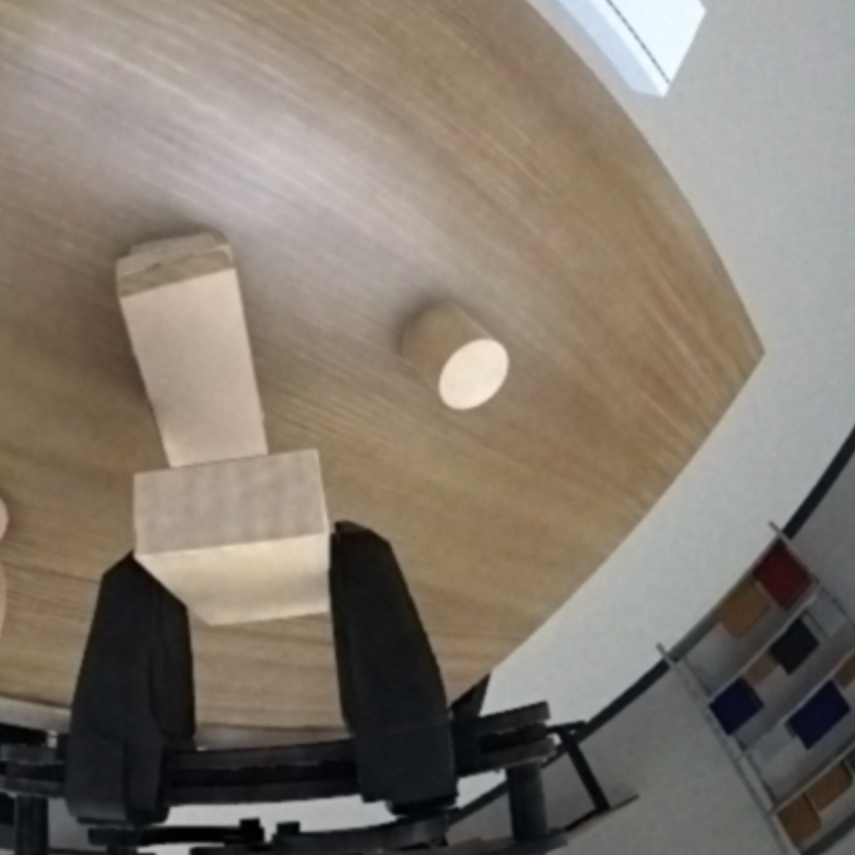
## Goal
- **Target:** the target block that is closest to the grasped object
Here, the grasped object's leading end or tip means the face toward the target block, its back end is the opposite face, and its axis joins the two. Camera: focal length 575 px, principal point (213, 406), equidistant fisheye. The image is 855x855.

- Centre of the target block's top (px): (200, 384)
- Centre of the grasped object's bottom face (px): (247, 523)
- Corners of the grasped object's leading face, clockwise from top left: (132, 471), (316, 445), (321, 555), (204, 569)
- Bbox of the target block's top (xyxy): [116, 268, 268, 479]
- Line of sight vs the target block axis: 32 degrees
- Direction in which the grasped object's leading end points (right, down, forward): [-0.06, -0.84, 0.53]
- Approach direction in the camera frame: [-0.16, -0.53, 0.83]
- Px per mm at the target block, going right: 3.7
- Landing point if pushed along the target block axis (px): (209, 398)

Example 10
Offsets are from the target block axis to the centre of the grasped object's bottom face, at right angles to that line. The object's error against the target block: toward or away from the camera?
Away

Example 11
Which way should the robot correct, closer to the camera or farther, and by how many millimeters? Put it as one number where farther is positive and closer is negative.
-5 mm

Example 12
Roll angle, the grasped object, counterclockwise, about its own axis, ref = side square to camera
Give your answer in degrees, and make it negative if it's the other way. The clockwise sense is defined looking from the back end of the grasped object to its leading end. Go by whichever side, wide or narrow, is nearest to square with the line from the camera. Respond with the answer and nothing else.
6

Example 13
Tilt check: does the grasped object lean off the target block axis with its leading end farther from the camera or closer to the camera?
Closer

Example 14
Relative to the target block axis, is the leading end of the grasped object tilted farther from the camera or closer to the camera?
Closer

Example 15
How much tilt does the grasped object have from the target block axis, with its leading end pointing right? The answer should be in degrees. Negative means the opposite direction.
11

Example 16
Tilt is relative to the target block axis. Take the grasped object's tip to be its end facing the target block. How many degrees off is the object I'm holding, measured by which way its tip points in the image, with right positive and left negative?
11°

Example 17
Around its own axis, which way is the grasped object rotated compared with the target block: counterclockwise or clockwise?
Counterclockwise
